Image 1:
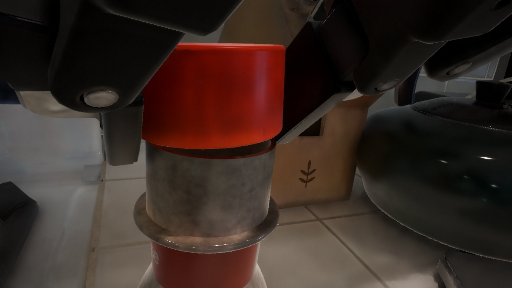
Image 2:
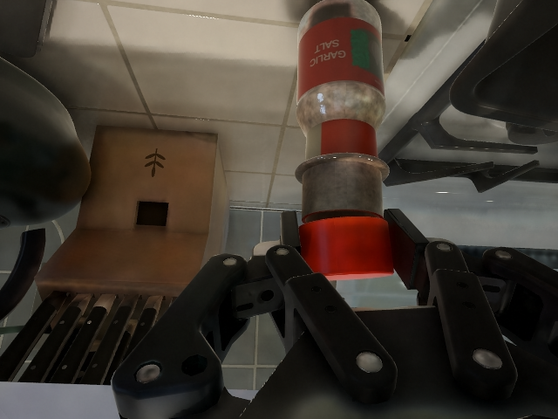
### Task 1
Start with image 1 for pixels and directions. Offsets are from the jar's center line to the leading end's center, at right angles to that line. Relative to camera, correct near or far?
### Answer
Near
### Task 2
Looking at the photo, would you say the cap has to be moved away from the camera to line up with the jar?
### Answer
No
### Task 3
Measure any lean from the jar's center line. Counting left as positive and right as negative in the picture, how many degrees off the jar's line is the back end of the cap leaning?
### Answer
5°
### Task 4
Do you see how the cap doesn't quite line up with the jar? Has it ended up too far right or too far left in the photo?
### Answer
It's ended up too far left.
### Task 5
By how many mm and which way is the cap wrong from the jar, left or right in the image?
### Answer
1 mm left
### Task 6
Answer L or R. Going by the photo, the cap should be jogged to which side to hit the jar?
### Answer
R
